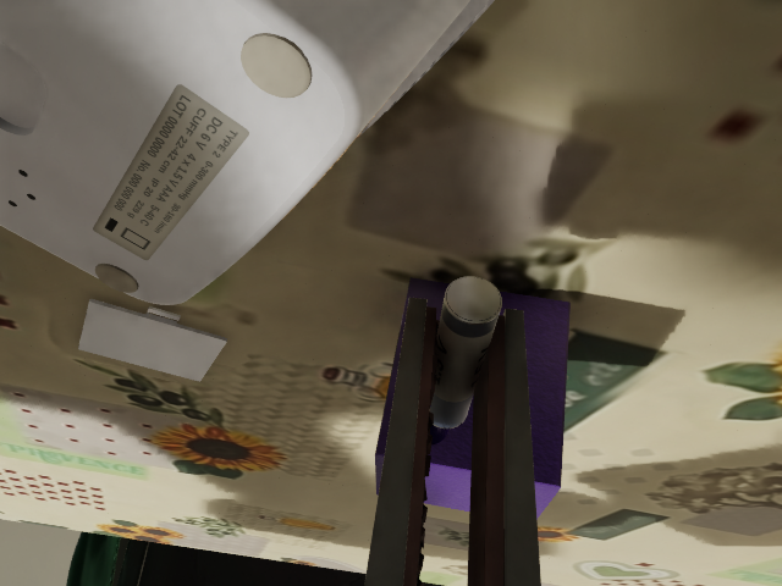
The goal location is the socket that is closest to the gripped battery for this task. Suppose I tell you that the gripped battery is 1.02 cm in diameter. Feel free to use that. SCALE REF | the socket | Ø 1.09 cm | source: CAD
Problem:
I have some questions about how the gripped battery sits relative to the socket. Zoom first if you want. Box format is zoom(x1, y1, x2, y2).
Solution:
zoom(320, 300, 590, 570)
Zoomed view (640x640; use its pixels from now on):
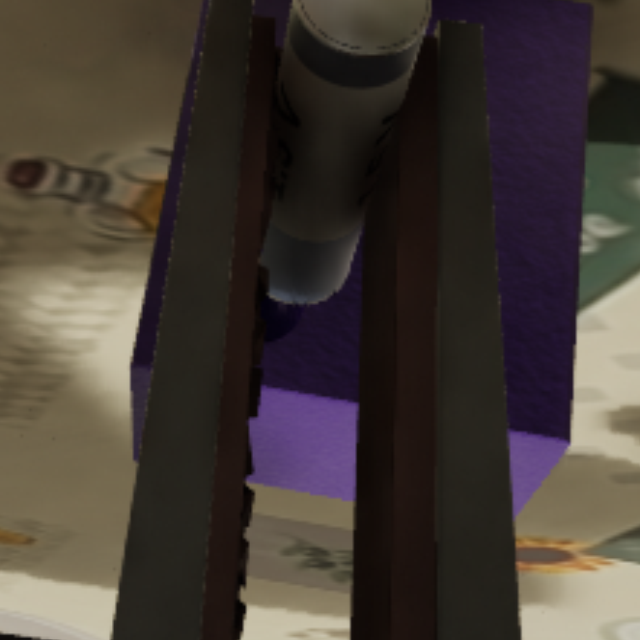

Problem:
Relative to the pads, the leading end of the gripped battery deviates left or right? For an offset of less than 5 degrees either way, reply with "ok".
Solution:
ok

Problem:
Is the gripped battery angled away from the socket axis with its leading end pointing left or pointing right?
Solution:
left

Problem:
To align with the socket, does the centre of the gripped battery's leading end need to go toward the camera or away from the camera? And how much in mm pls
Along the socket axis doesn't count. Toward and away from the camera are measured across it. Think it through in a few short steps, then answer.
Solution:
Leading end at (294, 262), socket at (257, 297)
Gap along the axis ≈ 30.4 mm
Pushed straight in, it lands at (274, 366)
Its miss has a component of 64.9 px toward the camera
Scale that way ≈ 8.49 px/mm
Offset = 64.9 / 8.49 = 7.6 mm
So: 7.6 mm away

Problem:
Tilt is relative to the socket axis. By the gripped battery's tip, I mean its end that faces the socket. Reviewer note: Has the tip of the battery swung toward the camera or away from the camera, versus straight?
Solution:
The tip has swung 5° toward the camera.

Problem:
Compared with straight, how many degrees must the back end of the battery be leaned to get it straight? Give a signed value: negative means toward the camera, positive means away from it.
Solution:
-5°

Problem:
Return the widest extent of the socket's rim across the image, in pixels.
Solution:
96

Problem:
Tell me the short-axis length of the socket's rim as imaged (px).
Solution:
90

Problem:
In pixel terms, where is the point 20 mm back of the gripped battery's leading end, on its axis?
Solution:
(321, 157)

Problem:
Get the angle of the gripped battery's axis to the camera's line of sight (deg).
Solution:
27
